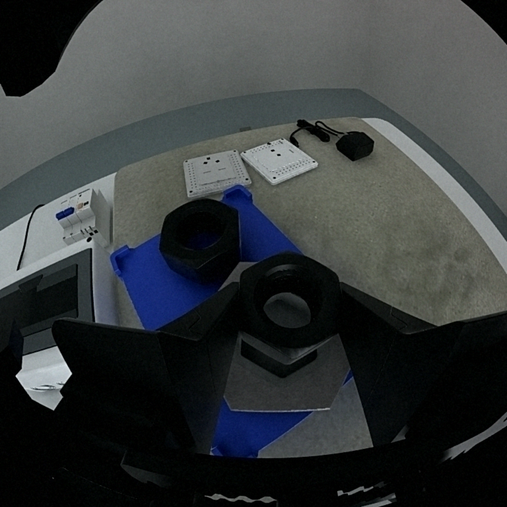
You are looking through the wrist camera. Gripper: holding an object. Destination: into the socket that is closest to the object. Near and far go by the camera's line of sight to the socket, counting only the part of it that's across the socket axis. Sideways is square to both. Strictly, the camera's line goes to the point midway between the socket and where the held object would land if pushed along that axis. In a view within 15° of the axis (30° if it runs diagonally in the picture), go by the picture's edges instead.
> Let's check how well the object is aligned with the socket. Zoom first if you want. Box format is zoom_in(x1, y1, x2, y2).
zoom_in(200, 240, 360, 400)
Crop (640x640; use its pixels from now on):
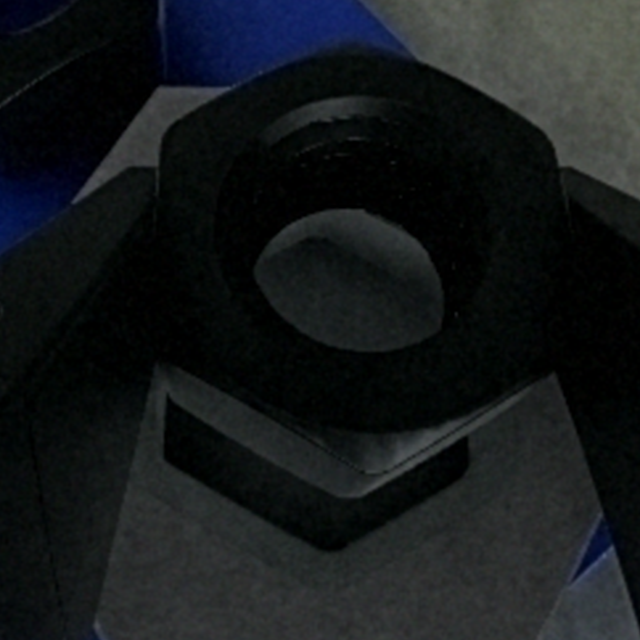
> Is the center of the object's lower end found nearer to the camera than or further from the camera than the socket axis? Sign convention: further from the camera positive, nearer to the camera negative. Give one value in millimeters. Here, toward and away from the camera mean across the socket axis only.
3.4
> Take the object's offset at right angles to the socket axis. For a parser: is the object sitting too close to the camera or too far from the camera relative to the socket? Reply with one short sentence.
It is too far from the camera.
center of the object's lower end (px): (342, 309)
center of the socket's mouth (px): (327, 364)
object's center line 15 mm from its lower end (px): (356, 269)
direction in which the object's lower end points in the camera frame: [0.02, 0.53, 0.85]
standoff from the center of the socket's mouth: 13.8 mm
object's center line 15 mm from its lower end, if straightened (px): (356, 267)
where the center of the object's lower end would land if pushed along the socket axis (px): (332, 340)
